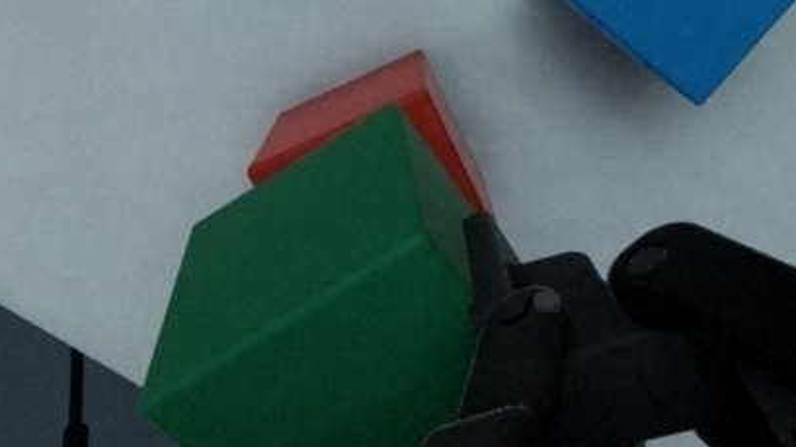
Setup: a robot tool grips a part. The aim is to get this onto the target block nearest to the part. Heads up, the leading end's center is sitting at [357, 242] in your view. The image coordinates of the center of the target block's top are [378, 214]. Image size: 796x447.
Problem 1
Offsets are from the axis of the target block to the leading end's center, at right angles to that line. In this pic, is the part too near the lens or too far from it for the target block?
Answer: Too near
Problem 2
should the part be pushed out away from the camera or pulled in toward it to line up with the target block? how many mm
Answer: pushed out away from the camera, 5 mm
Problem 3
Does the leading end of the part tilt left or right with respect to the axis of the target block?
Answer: Left
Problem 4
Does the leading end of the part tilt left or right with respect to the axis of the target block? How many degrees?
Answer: Left, 6 deg
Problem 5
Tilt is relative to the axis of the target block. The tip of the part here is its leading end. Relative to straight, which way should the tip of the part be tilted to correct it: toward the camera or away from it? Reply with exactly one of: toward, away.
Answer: away
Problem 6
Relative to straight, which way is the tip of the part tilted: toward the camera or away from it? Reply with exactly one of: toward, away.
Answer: toward
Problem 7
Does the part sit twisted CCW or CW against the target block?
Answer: It sits twisted 7° CCW.
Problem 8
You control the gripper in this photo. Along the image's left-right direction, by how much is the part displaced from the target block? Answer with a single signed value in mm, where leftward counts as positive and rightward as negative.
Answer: +4 mm
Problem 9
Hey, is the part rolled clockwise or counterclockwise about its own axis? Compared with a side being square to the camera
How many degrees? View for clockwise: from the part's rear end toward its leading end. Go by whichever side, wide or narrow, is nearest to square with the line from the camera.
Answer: Counterclockwise, 31 deg
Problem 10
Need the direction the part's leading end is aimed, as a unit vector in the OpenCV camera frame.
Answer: [-0.16, -0.38, 0.91]
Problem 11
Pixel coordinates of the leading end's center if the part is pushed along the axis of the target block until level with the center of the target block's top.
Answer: [364, 195]
